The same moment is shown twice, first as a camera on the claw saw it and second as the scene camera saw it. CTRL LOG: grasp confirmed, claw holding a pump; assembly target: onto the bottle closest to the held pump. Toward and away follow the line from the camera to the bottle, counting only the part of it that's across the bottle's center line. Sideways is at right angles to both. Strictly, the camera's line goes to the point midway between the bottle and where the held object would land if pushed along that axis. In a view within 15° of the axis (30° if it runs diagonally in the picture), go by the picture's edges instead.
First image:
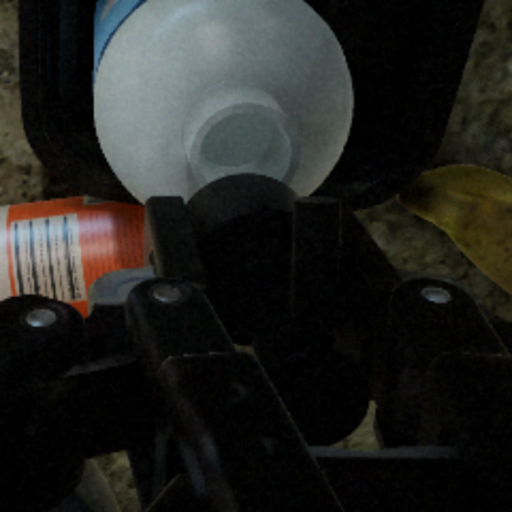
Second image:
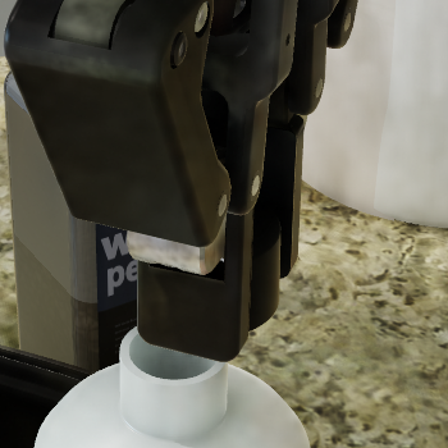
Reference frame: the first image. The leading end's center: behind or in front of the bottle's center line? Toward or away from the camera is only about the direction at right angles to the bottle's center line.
Behind
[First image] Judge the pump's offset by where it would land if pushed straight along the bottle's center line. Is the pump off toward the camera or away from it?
away
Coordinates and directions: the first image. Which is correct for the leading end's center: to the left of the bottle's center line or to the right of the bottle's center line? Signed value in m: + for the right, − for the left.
-0.0071
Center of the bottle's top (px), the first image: (245, 155)
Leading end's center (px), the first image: (242, 236)
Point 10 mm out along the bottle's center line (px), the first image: (253, 172)
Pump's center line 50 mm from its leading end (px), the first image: (305, 383)
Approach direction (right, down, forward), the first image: [-0.01, -0.32, 0.95]
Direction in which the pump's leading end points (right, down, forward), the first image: [-0.02, -0.30, 0.95]
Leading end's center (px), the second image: (213, 299)
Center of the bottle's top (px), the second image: (174, 350)
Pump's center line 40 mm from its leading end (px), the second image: (215, 137)
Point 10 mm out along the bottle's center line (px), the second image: (174, 314)
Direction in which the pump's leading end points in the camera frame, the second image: [-0.02, 0.82, 0.57]
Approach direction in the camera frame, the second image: [-0.03, 0.81, 0.58]
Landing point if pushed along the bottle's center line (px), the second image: (212, 369)
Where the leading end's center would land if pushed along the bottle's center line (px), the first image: (228, 199)
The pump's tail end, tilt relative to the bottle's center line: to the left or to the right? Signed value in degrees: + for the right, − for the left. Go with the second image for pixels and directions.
-1
